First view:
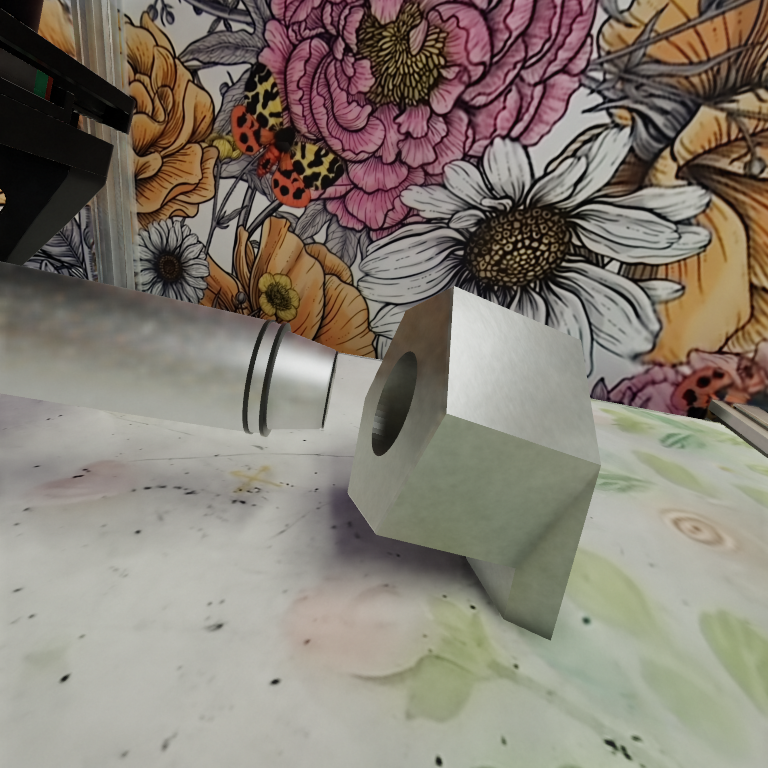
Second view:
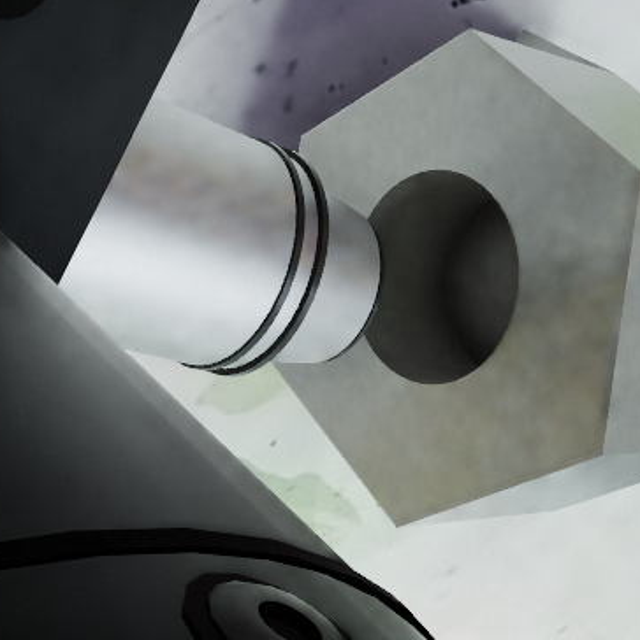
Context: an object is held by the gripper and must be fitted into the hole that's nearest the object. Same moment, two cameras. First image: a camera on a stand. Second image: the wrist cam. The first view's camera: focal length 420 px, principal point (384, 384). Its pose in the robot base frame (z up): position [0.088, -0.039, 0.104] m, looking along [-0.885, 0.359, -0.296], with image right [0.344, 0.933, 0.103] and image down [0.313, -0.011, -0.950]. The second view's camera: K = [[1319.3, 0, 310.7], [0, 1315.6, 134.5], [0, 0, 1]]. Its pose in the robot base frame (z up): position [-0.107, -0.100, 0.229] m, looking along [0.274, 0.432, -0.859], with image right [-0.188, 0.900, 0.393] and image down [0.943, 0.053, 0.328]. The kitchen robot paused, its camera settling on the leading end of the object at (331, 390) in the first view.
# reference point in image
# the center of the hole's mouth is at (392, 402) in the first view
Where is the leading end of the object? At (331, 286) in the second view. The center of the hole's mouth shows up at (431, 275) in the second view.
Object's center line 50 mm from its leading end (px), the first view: (162, 357)
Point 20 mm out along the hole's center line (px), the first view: (334, 383)
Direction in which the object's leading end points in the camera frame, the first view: [0.98, 0.19, 0.10]
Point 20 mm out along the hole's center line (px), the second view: (347, 267)
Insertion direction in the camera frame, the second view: [0.70, 0.14, 0.70]
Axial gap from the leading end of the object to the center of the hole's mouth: 21 mm
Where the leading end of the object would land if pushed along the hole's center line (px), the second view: (417, 293)
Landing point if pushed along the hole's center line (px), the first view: (393, 410)
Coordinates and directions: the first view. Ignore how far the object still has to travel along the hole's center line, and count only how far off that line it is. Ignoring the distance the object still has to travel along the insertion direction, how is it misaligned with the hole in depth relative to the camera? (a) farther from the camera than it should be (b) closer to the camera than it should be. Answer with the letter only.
b
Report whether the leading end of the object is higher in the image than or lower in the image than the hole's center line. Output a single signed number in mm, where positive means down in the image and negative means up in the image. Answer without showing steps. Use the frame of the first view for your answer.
2
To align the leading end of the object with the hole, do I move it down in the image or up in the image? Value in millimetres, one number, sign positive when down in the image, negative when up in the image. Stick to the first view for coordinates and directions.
-2
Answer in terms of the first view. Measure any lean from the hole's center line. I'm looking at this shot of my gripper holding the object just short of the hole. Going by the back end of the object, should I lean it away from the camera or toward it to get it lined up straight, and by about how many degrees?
Toward the camera, 9°
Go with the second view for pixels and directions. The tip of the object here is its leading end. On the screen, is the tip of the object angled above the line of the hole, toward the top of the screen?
No
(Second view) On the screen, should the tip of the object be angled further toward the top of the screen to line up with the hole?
Yes
